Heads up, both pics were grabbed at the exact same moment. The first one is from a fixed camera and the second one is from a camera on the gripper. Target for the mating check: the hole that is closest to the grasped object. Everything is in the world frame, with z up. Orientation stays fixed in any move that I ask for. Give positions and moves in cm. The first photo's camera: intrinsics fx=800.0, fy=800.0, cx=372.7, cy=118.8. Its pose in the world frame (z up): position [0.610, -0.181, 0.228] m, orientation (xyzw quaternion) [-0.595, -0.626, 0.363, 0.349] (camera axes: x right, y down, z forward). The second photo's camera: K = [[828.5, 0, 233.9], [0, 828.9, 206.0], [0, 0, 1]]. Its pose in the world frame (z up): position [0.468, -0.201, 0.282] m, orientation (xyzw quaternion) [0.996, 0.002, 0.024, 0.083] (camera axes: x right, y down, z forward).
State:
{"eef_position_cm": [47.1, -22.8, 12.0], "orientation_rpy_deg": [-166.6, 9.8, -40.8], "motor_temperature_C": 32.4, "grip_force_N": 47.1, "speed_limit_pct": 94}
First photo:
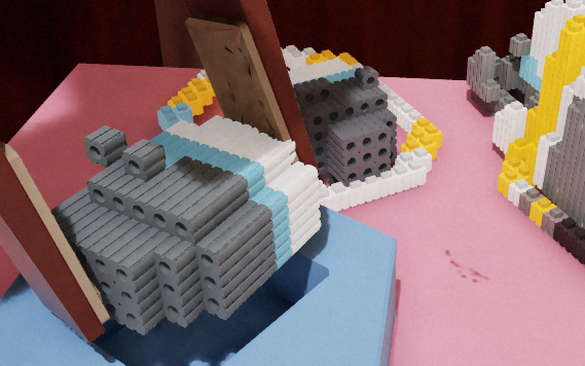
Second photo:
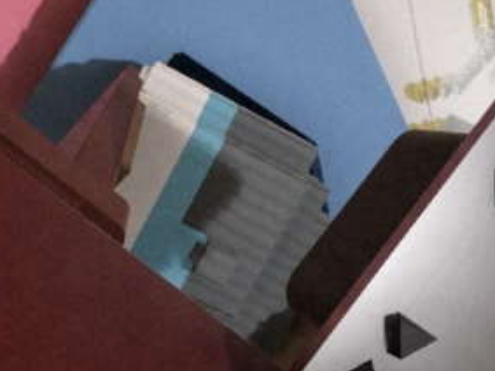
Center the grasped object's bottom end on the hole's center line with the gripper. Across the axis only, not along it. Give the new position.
[47.3, -22.7, 12.0]
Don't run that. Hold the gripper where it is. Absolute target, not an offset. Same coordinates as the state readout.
[47.1, -22.8, 12.0]
